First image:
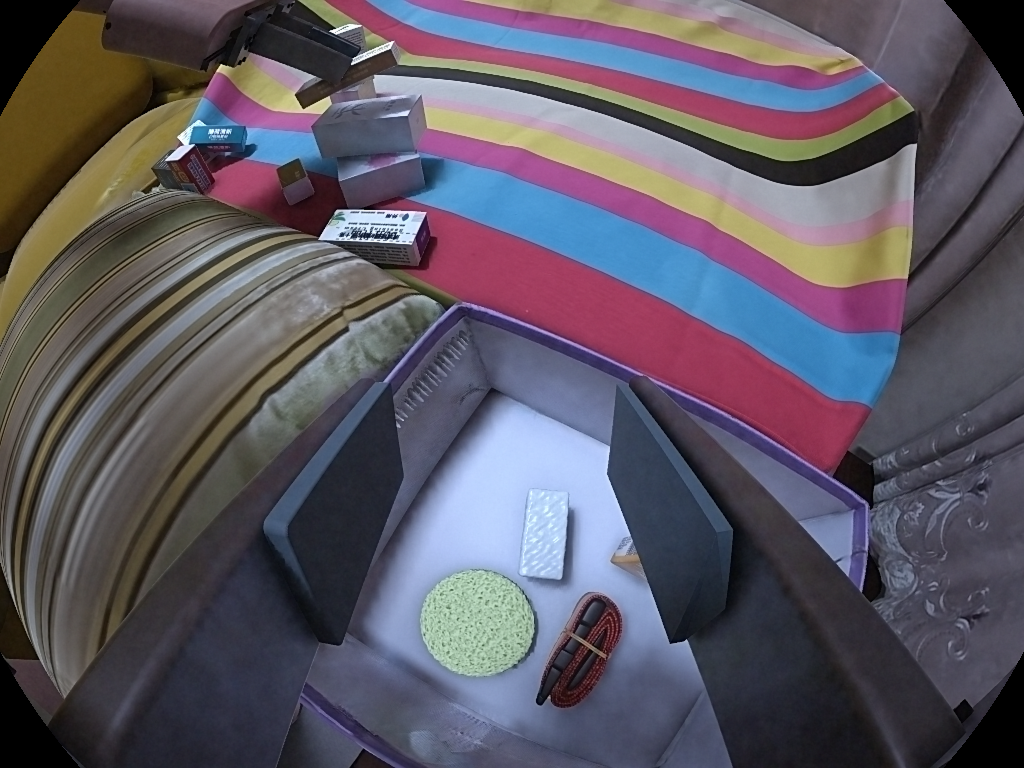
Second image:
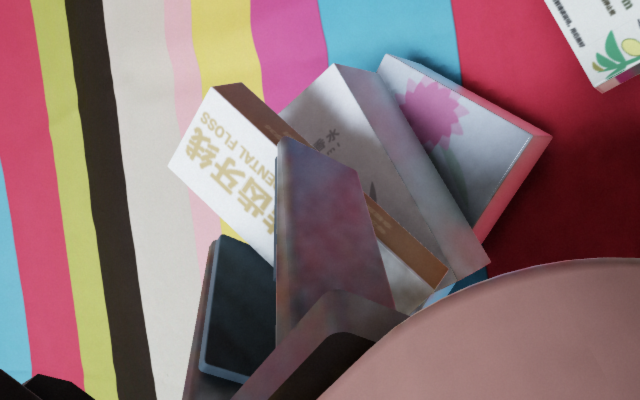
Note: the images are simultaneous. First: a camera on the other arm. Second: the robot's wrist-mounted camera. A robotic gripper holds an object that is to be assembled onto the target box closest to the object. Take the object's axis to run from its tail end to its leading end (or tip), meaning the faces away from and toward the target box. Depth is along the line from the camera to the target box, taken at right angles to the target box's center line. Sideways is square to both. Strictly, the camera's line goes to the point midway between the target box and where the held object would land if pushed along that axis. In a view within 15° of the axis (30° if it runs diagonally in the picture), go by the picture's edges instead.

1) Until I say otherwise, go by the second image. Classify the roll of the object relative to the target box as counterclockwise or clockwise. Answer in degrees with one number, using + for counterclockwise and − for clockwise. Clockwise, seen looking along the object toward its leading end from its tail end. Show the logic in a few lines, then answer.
Across its leading end, its midline runs from (218, 120) to (415, 302)
Matched to the target box, that would run from (236, 97) to (391, 319)
So it's rolled about 14° counterclockwise
Final answer: 14

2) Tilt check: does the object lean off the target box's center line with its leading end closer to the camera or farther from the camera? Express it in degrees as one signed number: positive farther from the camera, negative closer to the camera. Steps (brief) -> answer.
Leading end at (313, 207)
10 mm back along its center line: (296, 218)
If it were straight, that would be at (292, 210)
The difference has a component of 2.7 px closer to the camera
At about 2.87 px/mm, that's 2.7 / 2.87 = 0.9 mm
Its tail end leans asin(0.9 / 10) = 5° that way, so its leading end points farther from the camera
Final answer: 5

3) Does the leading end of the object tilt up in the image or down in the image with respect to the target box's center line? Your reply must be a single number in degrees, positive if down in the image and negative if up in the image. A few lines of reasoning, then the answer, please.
Leading end at (313, 207)
10 mm back along its center line: (296, 218)
If it were straight, that would be at (292, 210)
The difference has a component of 7.9 px down in the image
At about 3.62 px/mm, that's 7.9 / 3.62 = 2.2 mm
Its tail end leans asin(2.2 / 10) = 13° that way, so its leading end points up in the image
Final answer: -13

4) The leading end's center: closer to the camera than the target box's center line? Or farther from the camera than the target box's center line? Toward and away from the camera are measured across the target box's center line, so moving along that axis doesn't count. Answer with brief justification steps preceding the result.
The second image: leading end at (313, 207), target box at (347, 197)
The first image: leading end at (351, 80), target box at (365, 108)
Let g be the gap along the axis, d the offset away from the second image's camera, and s the offset downward in the second image
s ≈ 1.5 mm
In the second image it looks 10.2 mm out along the axis: 0.53 g + 0.85 d - 0.01 s = 10.2
In the first image it looks 25.5 mm out along the axis: 0.93 g + 0.25 d + 0.28 s = 25.5
Solving: g = 28.5 mm, d = -5.8 mm
Final answer: closer

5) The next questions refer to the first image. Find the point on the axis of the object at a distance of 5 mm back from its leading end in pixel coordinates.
(349, 75)

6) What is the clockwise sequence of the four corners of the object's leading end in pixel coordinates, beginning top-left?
(312, 96), (401, 55), (398, 65), (302, 110)

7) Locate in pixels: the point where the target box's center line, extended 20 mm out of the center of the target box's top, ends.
(360, 87)

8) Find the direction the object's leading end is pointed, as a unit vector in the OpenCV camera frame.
[0.23, 0.43, 0.87]

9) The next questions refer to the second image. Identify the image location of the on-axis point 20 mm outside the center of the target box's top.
(313, 202)

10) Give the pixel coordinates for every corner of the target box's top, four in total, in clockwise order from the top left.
(256, 130), (334, 60), (460, 280), (359, 332)

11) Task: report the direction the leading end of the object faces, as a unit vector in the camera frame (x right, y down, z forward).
[0.44, -0.28, 0.85]

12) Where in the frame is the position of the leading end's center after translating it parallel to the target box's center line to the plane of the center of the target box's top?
(362, 199)

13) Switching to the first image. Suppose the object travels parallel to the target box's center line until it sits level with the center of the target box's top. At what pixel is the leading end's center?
(359, 111)
